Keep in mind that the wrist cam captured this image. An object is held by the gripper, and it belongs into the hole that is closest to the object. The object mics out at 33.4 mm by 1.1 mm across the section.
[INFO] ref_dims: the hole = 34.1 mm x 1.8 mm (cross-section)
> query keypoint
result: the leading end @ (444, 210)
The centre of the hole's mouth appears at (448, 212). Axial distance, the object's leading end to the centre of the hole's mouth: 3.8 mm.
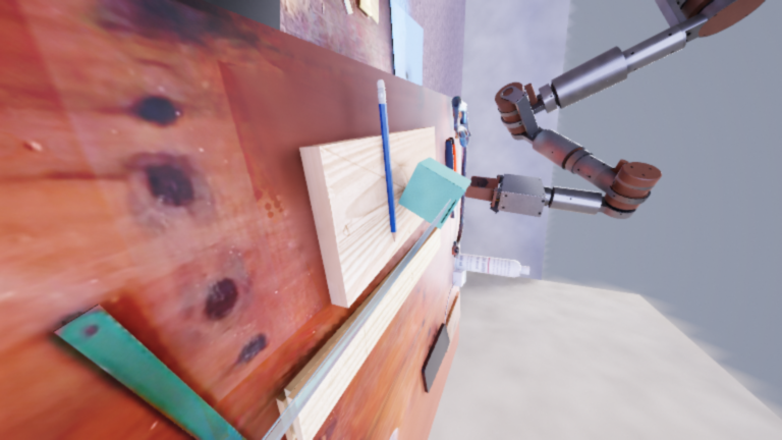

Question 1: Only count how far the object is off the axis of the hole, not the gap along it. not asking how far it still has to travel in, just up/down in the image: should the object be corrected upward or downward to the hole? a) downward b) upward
a
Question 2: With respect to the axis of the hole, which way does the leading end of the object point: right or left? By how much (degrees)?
0°
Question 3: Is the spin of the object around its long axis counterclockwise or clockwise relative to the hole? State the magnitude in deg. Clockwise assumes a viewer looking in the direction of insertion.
counterclockwise, 2°
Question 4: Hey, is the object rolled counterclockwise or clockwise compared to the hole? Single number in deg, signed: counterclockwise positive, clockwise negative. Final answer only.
2
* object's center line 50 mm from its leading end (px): (432, 227)
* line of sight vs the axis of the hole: 23°
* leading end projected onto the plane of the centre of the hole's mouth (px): (444, 209)
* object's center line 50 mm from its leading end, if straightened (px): (432, 227)
